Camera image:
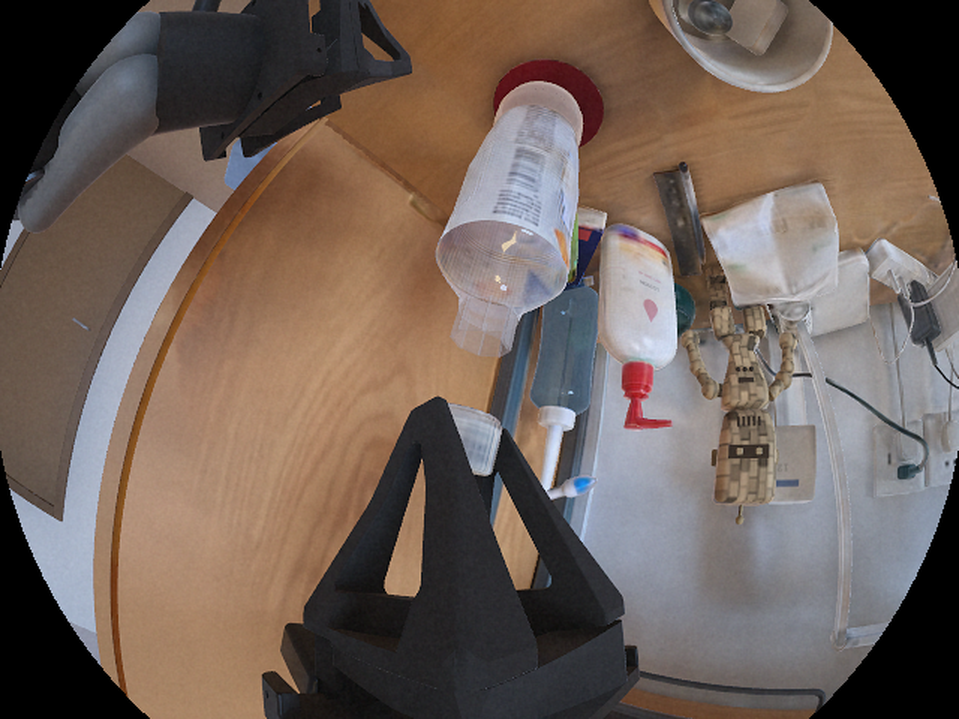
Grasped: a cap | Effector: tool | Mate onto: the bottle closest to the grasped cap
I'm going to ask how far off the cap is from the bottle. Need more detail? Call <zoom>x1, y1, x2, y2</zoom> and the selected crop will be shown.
<zoom>400, 280, 580, 460</zoom>
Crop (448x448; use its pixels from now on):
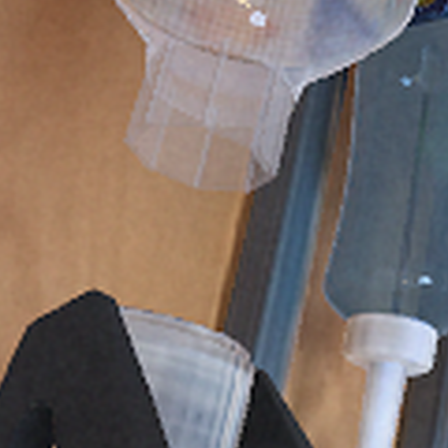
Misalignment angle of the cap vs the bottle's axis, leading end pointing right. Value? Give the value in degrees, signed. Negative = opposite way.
-1
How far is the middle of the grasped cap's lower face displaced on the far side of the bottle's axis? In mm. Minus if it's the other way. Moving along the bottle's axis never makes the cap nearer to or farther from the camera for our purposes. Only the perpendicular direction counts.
-1.6
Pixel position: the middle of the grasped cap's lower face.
(156, 333)
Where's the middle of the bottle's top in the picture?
(199, 158)
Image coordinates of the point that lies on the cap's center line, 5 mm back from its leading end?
(147, 367)
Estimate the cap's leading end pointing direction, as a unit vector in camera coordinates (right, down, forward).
[0.22, -0.90, 0.38]
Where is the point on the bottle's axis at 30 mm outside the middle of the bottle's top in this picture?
(150, 345)
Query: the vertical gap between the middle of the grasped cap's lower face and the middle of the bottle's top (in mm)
28.5
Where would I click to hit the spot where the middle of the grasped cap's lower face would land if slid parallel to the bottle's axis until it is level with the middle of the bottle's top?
(203, 155)
